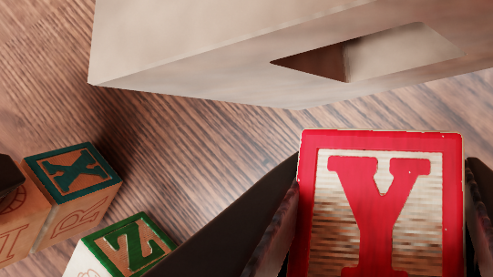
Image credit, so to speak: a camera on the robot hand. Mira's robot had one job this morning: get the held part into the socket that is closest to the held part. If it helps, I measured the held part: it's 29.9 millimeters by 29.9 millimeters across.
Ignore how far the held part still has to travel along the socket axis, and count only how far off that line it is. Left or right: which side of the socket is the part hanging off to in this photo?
right
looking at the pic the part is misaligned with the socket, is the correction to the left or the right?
to the left
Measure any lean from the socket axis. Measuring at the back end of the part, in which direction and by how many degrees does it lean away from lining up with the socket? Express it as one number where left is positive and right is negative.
+9.9°
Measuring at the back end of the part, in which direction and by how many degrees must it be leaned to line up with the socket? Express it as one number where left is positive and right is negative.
-9.9°
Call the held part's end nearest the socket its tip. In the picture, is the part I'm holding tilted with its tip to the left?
No
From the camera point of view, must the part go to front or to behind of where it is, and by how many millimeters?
To front, 8.4 mm
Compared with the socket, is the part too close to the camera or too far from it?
Too far
